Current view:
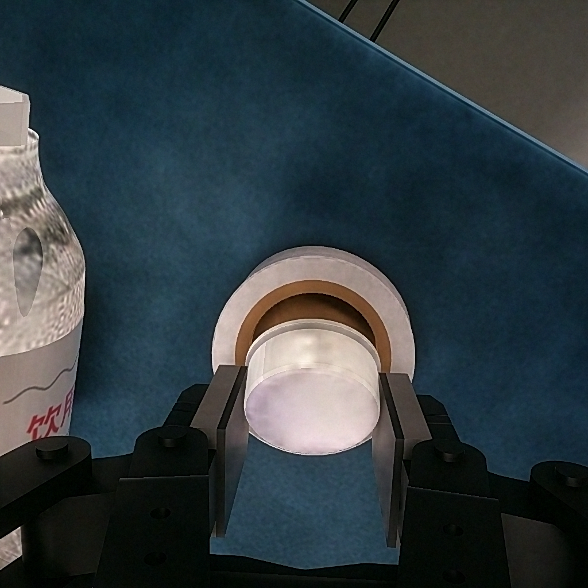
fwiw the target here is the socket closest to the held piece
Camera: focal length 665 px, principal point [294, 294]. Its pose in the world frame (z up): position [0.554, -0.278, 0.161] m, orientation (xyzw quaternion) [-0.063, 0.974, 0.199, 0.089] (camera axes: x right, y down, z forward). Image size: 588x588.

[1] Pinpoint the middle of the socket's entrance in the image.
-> [312, 357]
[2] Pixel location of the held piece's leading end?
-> [312, 367]
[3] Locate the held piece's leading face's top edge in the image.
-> [311, 317]
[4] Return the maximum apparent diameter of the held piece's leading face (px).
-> 135 px
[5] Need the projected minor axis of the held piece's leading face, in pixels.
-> 93 px
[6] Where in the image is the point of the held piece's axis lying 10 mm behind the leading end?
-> [311, 400]
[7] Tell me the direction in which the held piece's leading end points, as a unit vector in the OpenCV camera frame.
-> [0.05, -0.65, 0.76]
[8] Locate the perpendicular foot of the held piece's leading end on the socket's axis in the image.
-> [311, 370]
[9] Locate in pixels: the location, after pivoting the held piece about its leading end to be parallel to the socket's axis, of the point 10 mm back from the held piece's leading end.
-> [311, 377]
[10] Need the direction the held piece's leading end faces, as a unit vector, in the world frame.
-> [0.17, -0.30, -0.94]
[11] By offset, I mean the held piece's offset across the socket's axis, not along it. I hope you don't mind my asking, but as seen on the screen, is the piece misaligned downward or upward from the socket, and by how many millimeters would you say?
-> Upward, 1 mm
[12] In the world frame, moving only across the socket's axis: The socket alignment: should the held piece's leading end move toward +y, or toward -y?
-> +y
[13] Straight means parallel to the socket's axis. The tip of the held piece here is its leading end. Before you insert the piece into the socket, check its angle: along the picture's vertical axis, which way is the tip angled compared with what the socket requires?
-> Up
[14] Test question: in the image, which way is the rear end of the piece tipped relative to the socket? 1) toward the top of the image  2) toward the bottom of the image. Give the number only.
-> 2
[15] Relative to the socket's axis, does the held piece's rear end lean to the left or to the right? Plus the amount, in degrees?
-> Left, 0.3°
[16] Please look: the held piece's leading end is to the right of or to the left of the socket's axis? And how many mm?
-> 0 mm
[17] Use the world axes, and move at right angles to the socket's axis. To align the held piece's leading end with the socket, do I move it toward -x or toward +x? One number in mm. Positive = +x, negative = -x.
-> 0
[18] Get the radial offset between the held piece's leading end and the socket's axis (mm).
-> 1 mm
